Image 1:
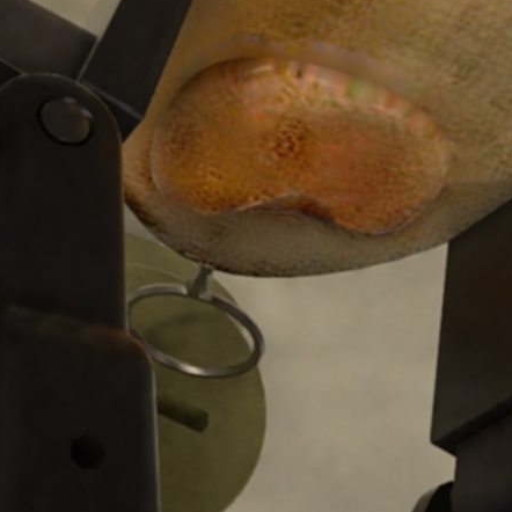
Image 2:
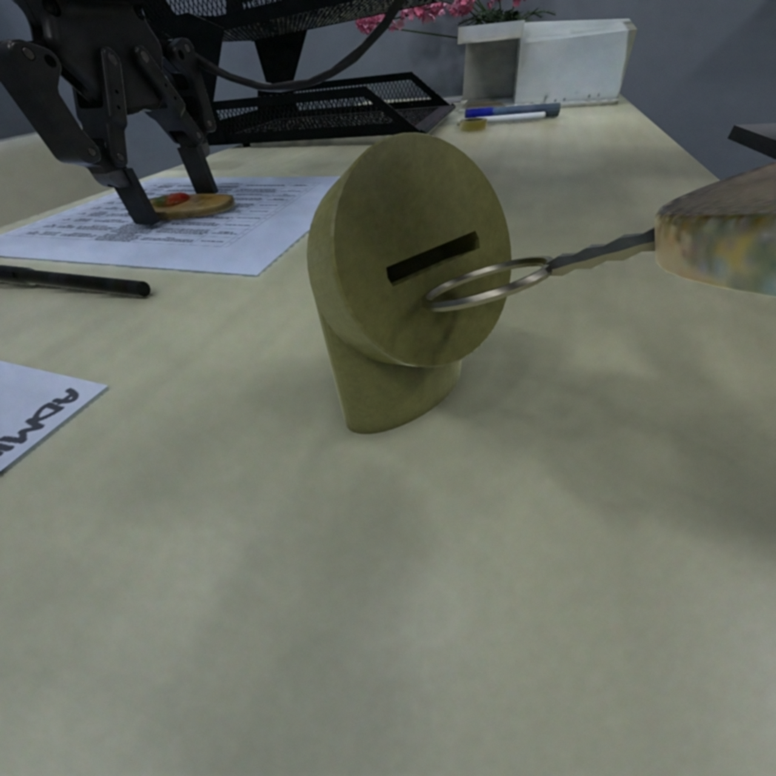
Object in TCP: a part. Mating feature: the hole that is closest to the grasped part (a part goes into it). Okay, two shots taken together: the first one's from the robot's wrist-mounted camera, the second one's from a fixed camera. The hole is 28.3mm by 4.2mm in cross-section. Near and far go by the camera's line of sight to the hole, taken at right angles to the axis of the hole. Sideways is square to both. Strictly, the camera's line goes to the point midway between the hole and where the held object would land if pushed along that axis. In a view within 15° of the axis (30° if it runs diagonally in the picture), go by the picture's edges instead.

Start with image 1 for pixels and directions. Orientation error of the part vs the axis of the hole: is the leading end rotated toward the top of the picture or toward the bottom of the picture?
Down

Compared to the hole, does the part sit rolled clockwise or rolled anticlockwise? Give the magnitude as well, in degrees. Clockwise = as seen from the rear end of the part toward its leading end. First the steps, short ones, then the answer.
Across its leading end, its midline runs from (134, 348) to (191, 376)
Matched to the hole, that would run from (134, 348) to (190, 376)
So it's rolled about 0°
=> 0 degrees

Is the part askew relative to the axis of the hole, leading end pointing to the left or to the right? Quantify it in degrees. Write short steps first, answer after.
Leading end at (162, 362)
50 mm back along its center line: (292, 228)
If it were straight, that would be at (277, 238)
The difference has a component of 16.8 px to the right
At about 6.4 px/mm, that's 16.8 / 6.4 = 2.6 mm
Its rear end leans asin(2.6 / 50) = 3° that way, so its leading end points to the left
=> 3 degrees left

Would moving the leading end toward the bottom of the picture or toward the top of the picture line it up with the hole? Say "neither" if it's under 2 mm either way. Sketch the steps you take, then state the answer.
Leading end at (162, 362), hole at (137, 391)
Gap along the axis ≈ 1.6 mm
Pushed straight in, it lands at (159, 365)
Its miss has a component of 29.3 px toward the top of the picture
Scale that way ≈ 5.34 px/mm
Offset = 29.3 / 5.34 = 5.5 mm
=> Down

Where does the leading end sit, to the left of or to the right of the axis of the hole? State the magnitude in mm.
4.1 mm right

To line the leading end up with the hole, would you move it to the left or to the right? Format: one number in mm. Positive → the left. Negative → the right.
4.1
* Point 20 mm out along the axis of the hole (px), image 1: (175, 350)
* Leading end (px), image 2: (442, 286)
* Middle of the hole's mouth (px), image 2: (436, 256)
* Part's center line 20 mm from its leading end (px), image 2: (512, 279)
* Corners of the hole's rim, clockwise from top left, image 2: (384, 268), (476, 230), (481, 247), (391, 287)
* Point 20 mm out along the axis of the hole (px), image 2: (506, 233)
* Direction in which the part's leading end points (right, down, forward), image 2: [-0.49, -0.19, 0.85]
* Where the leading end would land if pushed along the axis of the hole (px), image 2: (438, 287)

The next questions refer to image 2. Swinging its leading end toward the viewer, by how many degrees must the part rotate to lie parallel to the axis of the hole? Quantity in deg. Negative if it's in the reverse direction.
2

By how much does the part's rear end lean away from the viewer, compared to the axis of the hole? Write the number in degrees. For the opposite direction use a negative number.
-2
